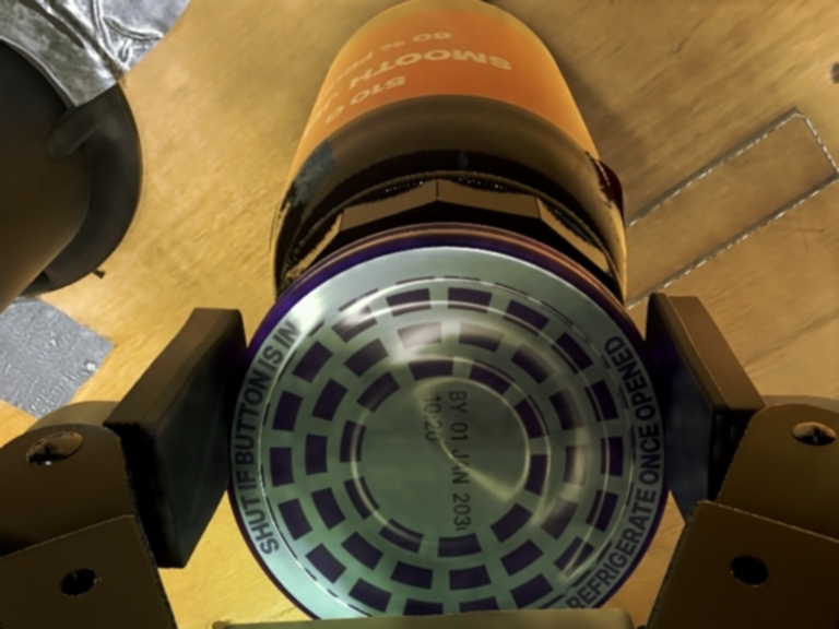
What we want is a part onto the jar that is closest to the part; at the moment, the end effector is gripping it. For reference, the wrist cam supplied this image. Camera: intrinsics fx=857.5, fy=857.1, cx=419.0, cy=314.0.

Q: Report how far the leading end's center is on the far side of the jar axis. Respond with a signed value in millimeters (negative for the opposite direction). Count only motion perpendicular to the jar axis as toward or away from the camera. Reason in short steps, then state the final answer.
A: Leading end at [446, 439], jar at [450, 367]
Gap along the axis ≈ 13.8 mm
Pushed straight on, it lands at [445, 386]
Its miss has a component of 18.6 px farther from the camera
Scale that way ≈ 4.87 px/mm
Offset = 18.6 / 4.87 = 3.8 mm
=> 3.8
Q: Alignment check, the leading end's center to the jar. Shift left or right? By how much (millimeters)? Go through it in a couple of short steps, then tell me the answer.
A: Leading end at [446, 439], jar at [450, 367]
Gap along the axis ≈ 13.8 mm
Pushed straight on, it lands at [445, 386]
Its miss has a component of 5.4 px left
Scale that way ≈ 5.99 px/mm
Offset = 5.4 / 5.99 = 0.9 mm
=> Right, 0.9 mm
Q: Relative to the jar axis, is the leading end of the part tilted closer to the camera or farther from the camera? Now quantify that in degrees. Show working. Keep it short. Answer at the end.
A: Leading end at [446, 439]
10 mm back along its center line: [445, 463]
If it were straight, that would be at [446, 484]
The difference has a component of 18.2 px closer to the camera
At about 5.24 px/mm, that's 18.2 / 5.24 = 3.5 mm
Its back end leans asin(3.5 / 10) = 20° that way, so its leading end points farther from the camera
=> Farther, 20 deg
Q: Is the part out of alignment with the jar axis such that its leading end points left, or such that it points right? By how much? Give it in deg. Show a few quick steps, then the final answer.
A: Leading end at [446, 439]
10 mm back along its center line: [445, 463]
If it were straight, that would be at [446, 484]
The difference has a component of 0.6 px left
At about 6.96 px/mm, that's 0.6 / 6.96 = 0.1 mm
Its back end leans asin(0.1 / 10) = 1° that way, so its leading end points right
=> Right, 1 deg
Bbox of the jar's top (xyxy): [272, 203, 632, 500]
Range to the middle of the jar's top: 14.3 cm
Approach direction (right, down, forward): [0.02, -0.52, 0.85]
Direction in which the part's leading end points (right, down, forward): [0.04, -0.20, 0.98]
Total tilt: 20 deg
